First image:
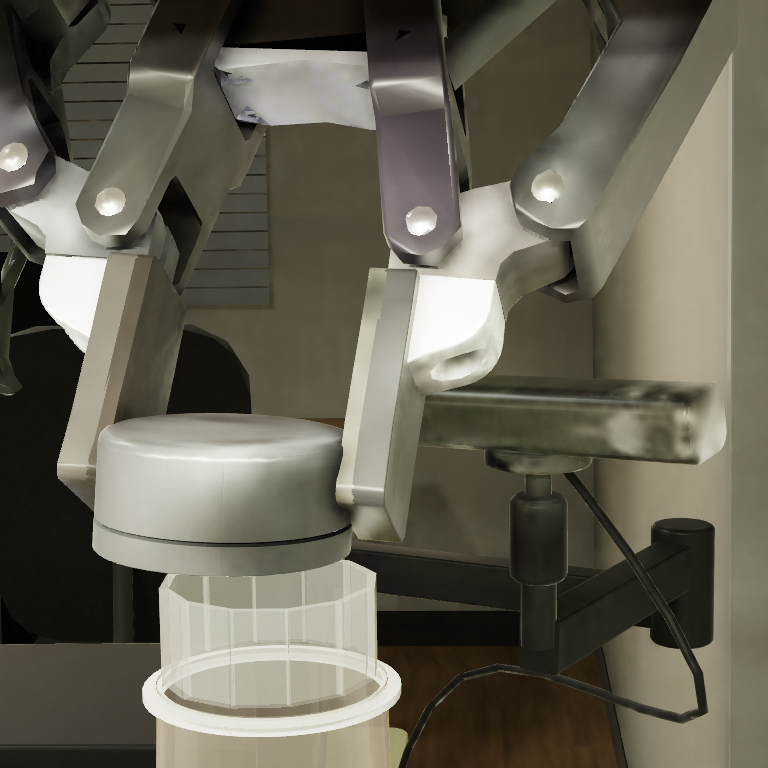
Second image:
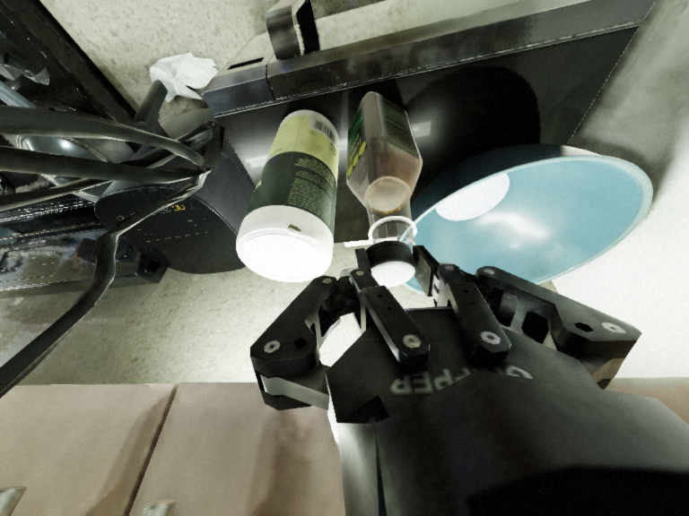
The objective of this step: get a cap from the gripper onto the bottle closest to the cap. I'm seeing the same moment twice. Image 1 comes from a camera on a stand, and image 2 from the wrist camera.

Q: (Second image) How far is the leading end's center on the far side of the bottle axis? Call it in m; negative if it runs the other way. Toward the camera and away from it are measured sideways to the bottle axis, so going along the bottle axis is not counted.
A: 0.0005
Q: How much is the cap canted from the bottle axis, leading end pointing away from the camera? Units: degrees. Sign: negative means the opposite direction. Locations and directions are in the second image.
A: 1
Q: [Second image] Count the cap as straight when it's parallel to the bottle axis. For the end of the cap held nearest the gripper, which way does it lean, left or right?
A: right
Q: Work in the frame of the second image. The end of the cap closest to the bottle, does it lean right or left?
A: It leans left.
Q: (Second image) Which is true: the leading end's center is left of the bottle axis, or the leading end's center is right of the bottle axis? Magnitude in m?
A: 0.0068 m left
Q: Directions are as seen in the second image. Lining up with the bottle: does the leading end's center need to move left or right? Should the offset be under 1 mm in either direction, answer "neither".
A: right
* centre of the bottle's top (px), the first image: (268, 580)
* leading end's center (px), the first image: (222, 549)
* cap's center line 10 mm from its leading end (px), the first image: (225, 483)
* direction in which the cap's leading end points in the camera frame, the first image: [-0.06, 0.99, 0.13]
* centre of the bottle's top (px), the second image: (394, 249)
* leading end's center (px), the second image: (386, 256)
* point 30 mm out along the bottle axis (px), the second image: (398, 283)
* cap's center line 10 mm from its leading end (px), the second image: (388, 266)
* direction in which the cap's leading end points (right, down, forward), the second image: [-0.05, -0.79, 0.61]
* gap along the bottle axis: 0.0049 m
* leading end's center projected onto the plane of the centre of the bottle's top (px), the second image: (385, 251)
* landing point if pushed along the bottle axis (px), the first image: (223, 581)
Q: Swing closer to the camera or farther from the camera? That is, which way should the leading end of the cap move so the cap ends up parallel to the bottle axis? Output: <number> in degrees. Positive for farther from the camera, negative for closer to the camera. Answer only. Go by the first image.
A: 1
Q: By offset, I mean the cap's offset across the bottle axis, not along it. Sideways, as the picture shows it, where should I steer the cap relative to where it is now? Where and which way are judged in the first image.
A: Further right
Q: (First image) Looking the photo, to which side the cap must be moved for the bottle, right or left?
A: Right
